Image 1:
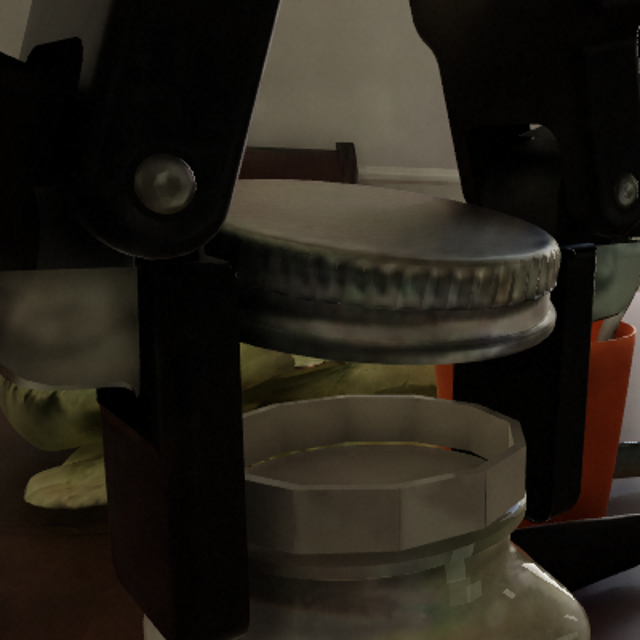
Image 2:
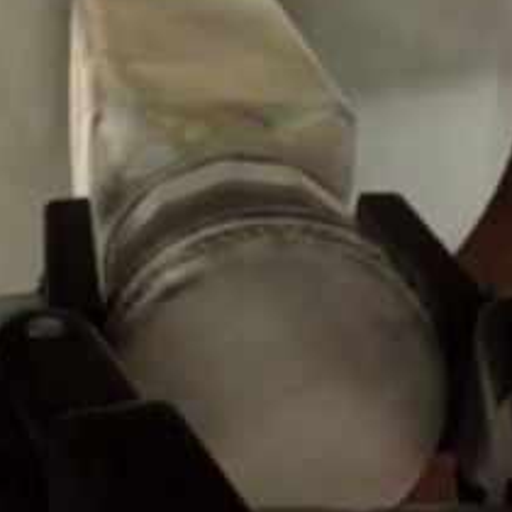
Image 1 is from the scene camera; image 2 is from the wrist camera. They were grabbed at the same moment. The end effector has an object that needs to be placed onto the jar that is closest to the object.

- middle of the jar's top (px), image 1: [367, 433]
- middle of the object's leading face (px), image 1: [366, 298]
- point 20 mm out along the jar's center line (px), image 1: [366, 266]
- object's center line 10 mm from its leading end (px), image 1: [375, 214]
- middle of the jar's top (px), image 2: [239, 300]
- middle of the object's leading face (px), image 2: [259, 370]
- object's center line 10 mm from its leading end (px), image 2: [275, 405]
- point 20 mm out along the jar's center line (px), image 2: [266, 385]
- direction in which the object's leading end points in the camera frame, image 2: [0.01, -0.25, 0.97]
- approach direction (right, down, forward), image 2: [0.00, -0.42, 0.91]
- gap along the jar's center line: 16.2 mm
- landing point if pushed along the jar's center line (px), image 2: [238, 303]
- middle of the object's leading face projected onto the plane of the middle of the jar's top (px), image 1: [367, 432]

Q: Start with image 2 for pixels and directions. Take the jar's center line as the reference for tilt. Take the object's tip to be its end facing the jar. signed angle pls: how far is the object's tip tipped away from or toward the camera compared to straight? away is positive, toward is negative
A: +10°

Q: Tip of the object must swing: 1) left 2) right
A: 2

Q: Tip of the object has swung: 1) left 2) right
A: 1

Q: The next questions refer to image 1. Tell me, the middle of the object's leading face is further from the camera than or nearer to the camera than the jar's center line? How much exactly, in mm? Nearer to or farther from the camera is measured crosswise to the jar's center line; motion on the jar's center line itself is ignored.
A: 0.4 mm further
